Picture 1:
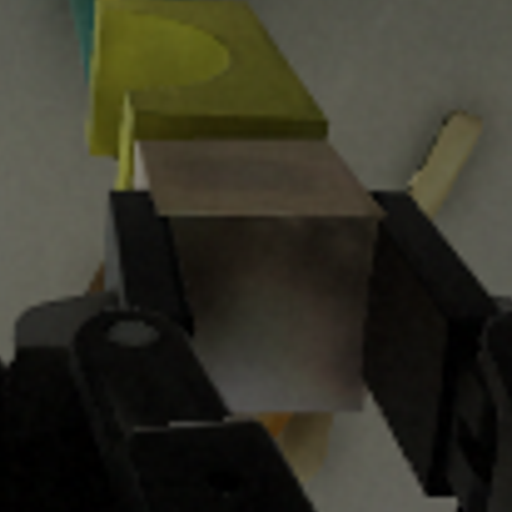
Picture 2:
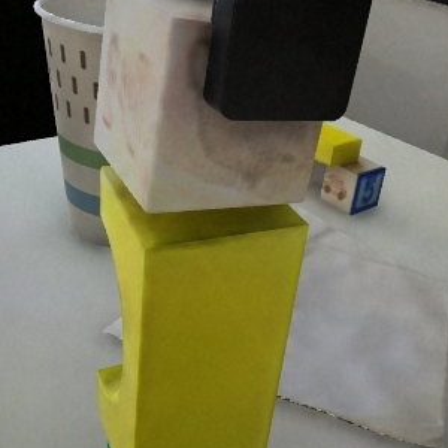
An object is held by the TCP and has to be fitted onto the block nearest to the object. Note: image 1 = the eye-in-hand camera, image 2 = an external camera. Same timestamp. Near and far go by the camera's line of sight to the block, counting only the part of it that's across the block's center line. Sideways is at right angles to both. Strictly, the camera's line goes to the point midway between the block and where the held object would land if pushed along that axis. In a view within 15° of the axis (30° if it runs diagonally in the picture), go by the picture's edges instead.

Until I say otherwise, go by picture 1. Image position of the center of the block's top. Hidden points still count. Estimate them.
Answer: (220,206)
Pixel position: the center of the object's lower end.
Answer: (226,229)
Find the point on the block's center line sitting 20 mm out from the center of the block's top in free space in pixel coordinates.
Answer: (246,271)
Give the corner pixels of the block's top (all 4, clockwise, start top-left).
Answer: (131,111), (330,118), (302,294), (115,289)
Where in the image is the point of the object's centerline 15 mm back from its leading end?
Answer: (245,272)
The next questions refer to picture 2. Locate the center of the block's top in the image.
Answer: (201,194)
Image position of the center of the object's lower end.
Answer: (196,173)
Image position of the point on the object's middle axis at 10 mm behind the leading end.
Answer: (205,119)
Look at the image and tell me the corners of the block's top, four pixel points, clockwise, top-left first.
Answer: (98,166), (241,156), (312,224), (144,248)
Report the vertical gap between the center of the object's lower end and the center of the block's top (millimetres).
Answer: 4.6
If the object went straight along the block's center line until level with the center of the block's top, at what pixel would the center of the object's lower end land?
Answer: (194,196)
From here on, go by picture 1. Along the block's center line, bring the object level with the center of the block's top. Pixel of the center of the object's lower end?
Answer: (220,215)
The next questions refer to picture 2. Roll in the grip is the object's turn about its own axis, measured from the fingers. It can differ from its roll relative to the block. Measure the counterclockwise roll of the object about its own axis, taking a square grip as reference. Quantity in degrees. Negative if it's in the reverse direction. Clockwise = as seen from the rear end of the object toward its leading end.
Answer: 0
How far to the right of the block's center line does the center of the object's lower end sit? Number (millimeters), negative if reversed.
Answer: -1.3
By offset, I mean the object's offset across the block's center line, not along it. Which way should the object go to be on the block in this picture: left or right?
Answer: right
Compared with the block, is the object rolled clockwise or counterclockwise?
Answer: counterclockwise
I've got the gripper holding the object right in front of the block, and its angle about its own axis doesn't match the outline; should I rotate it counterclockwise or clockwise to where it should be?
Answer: Rotate it 3° clockwise.
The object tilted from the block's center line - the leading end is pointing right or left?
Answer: left
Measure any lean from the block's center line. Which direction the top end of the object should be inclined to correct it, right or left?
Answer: It should be inclined to the left.
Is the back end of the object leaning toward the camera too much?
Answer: No
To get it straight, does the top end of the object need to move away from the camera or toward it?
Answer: Toward
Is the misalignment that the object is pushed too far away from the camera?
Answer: No
